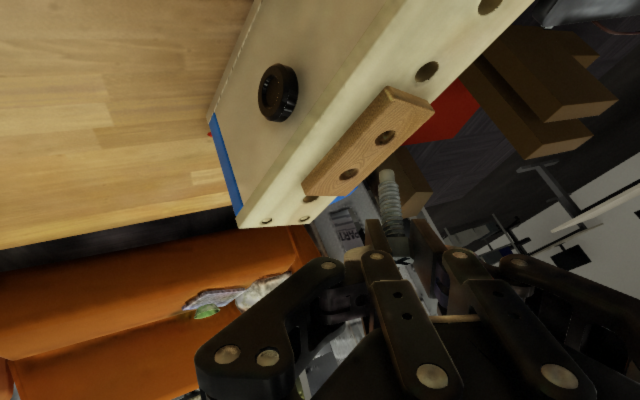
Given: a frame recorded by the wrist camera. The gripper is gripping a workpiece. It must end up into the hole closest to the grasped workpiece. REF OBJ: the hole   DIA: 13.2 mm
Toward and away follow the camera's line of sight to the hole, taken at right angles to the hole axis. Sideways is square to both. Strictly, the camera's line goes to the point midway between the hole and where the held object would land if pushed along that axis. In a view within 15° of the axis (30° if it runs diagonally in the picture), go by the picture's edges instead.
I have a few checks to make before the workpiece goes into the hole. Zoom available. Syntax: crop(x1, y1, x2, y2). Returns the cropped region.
crop(300, 90, 420, 210)
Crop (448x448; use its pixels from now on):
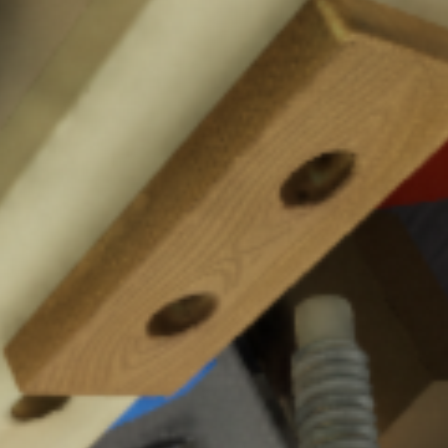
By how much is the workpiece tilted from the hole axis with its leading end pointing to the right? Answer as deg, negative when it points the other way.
+18
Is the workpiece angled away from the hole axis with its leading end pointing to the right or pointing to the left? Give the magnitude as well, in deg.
18 degrees right
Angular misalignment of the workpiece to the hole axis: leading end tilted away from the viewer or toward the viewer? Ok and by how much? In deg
11 degrees away
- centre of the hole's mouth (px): (318, 180)
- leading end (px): (322, 308)
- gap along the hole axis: 21.8 mm
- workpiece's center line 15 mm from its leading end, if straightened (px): (367, 390)
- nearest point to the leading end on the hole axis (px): (381, 288)
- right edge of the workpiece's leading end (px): (349, 301)
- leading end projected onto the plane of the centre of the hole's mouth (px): (261, 199)
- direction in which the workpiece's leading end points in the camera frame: [0.00, -0.88, 0.47]
